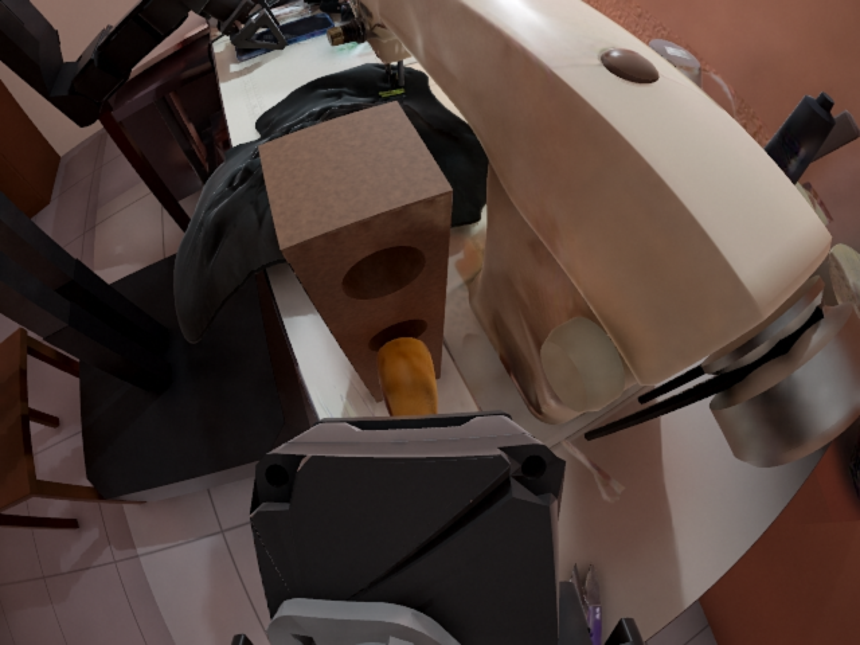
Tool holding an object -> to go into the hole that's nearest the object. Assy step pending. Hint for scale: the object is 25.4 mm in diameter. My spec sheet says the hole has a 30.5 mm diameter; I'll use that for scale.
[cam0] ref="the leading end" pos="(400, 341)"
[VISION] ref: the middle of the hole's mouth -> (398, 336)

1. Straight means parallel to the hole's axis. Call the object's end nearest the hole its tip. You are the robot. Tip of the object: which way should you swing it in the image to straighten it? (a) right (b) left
b
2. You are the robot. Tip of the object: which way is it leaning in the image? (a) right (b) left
a
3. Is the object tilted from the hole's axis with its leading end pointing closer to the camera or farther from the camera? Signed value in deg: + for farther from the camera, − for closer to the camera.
1.0
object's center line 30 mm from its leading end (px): (412, 403)
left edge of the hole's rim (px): (368, 348)
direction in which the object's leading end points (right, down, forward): [-0.20, -0.90, 0.38]
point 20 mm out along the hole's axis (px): (413, 373)
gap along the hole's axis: 4 mm
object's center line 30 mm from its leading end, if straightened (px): (424, 400)
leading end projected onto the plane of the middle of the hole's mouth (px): (397, 334)
